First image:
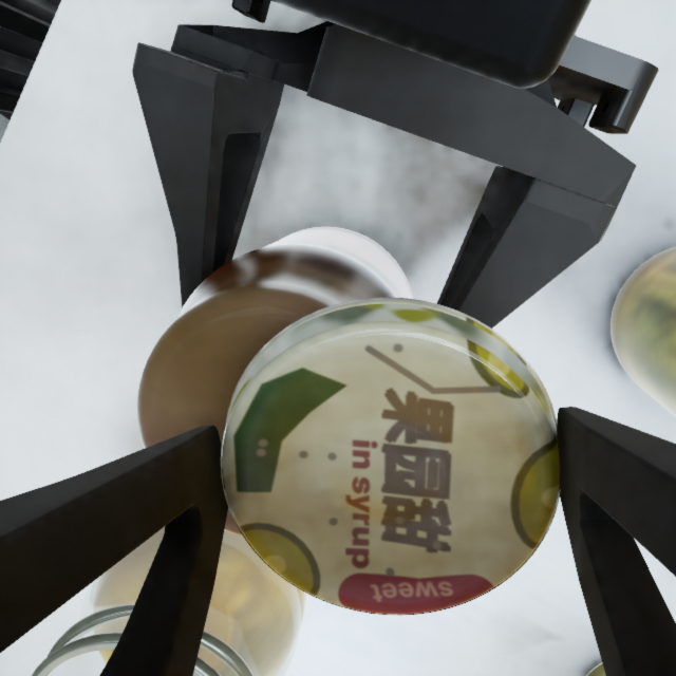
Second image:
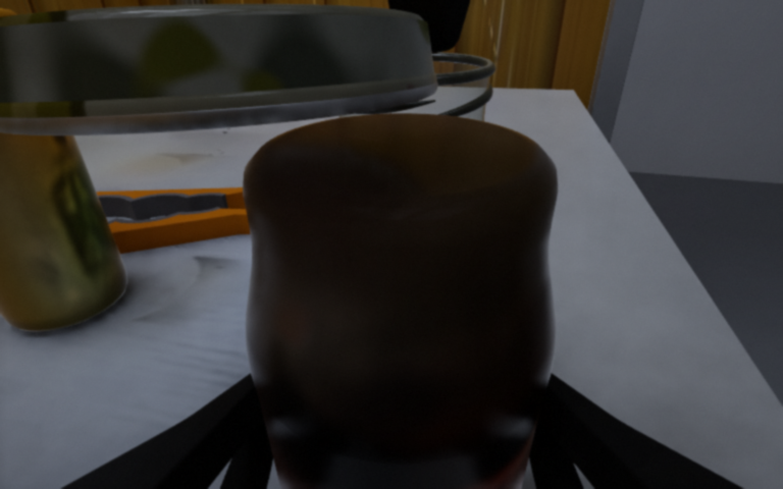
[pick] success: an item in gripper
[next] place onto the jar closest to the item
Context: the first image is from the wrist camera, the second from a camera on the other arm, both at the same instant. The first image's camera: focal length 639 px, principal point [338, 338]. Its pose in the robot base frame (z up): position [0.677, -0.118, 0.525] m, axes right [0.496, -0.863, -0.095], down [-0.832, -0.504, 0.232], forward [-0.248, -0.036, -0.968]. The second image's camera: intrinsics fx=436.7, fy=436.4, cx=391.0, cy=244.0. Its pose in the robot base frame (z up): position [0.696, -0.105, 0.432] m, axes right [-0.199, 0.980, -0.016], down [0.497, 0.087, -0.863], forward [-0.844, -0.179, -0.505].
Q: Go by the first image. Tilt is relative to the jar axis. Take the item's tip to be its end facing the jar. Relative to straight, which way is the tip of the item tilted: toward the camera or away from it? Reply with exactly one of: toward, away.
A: toward
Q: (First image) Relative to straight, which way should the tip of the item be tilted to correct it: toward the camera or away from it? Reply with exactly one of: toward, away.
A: away
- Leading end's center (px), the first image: [387, 453]
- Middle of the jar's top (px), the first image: [261, 426]
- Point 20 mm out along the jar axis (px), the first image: [235, 471]
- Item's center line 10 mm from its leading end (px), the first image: [386, 484]
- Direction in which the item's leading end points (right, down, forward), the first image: [0.10, -0.35, 0.93]
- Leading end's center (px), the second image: [237, 101]
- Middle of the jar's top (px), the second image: [398, 144]
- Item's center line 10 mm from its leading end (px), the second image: [224, 26]
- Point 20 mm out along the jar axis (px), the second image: [397, 12]
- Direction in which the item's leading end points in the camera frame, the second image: [0.04, 0.92, 0.40]
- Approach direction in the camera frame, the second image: [0.02, 0.86, 0.50]
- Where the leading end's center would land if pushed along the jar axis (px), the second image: [248, 160]
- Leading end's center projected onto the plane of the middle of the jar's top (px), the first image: [388, 434]
